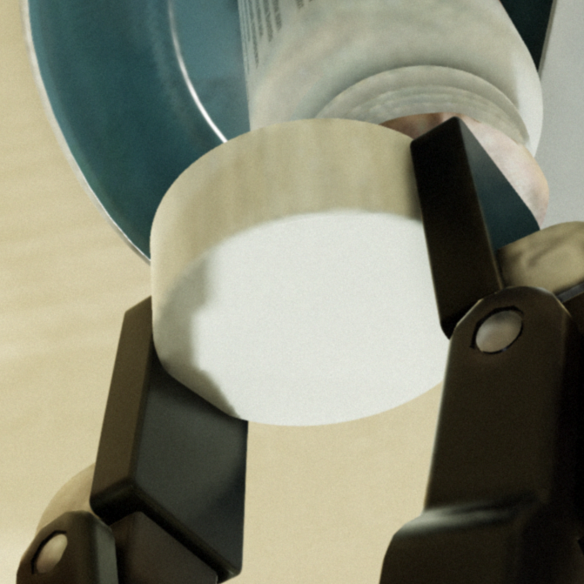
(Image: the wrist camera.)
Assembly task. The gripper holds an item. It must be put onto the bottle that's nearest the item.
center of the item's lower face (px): [308, 238]
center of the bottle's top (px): [425, 215]
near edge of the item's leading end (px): [272, 122]
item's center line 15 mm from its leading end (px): [321, 321]
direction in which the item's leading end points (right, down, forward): [-0.09, -0.71, 0.70]
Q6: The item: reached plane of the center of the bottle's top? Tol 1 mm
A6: no
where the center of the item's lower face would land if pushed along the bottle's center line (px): [301, 193]
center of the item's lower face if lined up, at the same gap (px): [440, 261]
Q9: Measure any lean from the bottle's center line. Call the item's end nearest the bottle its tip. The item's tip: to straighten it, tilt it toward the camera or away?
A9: Away, by 9.0°.
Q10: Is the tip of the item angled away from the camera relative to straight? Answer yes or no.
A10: no
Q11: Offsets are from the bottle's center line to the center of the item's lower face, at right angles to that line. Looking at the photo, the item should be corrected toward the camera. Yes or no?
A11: No
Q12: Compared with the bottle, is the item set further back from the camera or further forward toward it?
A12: Further forward
